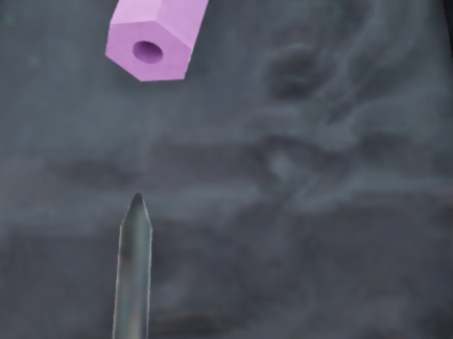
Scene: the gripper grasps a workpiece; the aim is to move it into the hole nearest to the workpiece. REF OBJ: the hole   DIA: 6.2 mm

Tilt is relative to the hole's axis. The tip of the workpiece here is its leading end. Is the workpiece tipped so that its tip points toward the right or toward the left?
Its tip points toward the left.
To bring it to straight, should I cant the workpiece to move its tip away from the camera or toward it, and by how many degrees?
Tip toward the camera, 9°
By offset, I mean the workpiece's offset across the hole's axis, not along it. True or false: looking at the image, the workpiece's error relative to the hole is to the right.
True
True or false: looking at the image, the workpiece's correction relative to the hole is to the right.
False
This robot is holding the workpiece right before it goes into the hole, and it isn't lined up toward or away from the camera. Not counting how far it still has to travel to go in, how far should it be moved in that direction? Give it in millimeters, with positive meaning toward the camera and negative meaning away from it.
+2.4 mm
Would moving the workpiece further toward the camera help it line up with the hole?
Yes
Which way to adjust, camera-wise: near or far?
Near.
